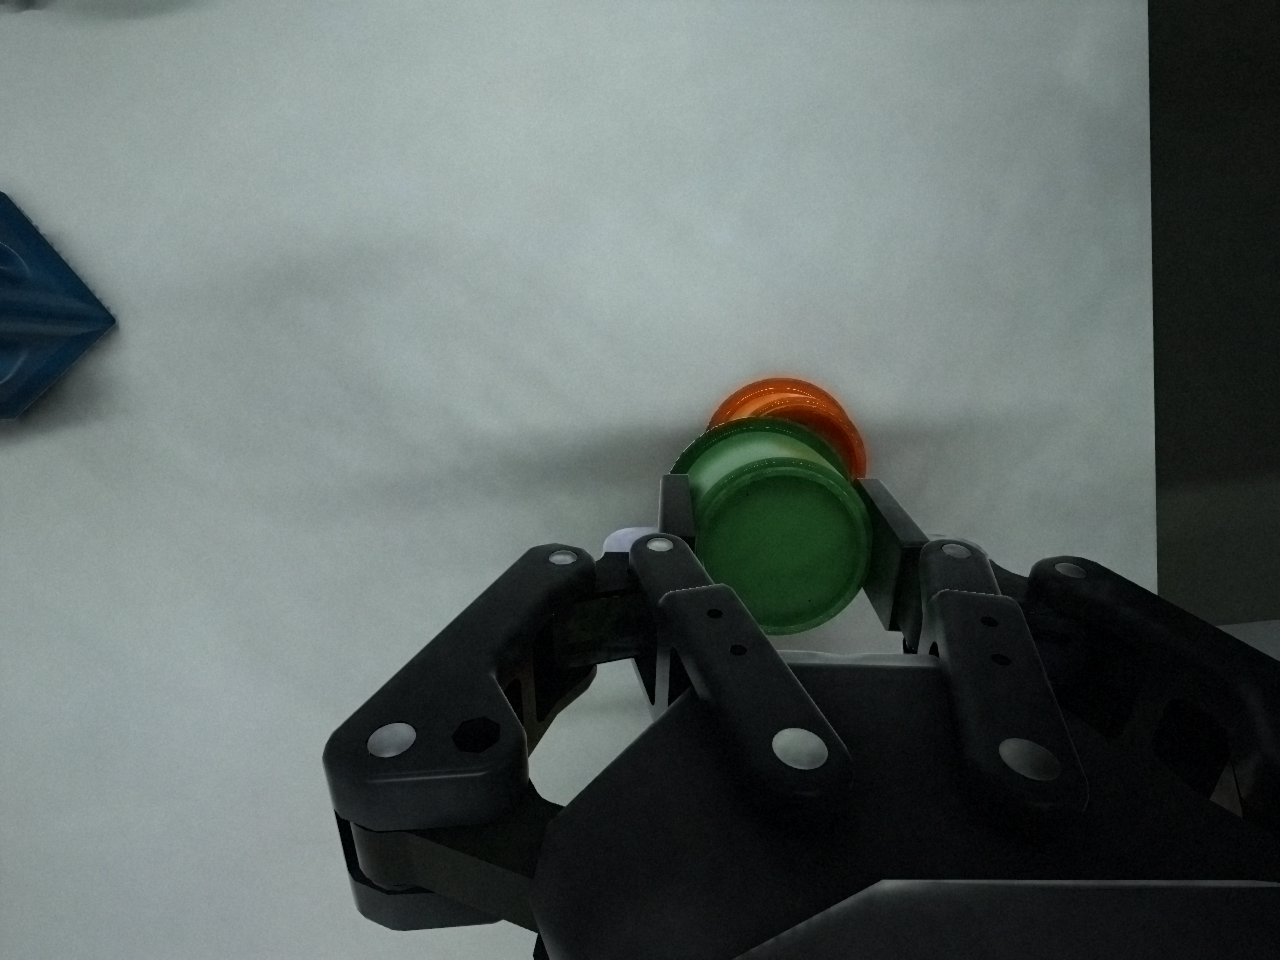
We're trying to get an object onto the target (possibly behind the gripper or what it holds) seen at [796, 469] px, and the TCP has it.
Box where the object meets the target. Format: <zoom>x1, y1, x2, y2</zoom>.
<zoom>580, 330, 910, 660</zoom>
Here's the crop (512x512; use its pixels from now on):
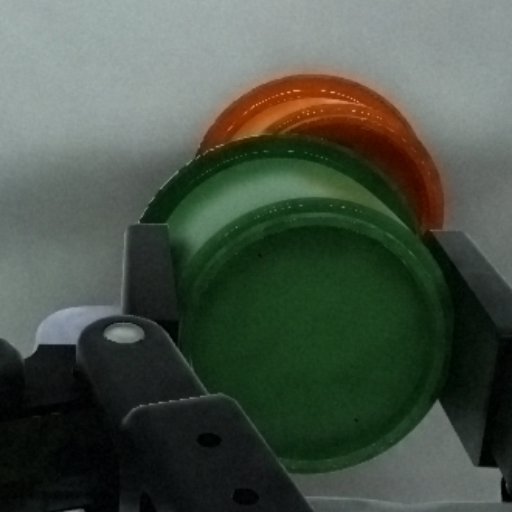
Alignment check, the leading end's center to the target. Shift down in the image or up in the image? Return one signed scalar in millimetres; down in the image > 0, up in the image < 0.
-12
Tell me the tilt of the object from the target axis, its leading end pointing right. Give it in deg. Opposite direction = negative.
-1.4
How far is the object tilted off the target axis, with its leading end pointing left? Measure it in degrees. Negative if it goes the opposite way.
1.4
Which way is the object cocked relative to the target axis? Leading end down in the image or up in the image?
up
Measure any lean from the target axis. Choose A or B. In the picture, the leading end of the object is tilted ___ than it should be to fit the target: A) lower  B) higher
B
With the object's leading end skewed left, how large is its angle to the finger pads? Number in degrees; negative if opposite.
0.0
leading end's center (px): (274, 281)
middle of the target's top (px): (336, 215)
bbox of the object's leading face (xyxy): [125, 132, 425, 421]
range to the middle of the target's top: 19.2 cm
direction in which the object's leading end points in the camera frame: [0.02, -0.21, 0.98]
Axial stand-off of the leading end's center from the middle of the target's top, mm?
Unclear from nearly end-on: probably 0 to 17 mm. A side view would help.
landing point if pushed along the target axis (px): (272, 278)
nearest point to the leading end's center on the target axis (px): (339, 218)
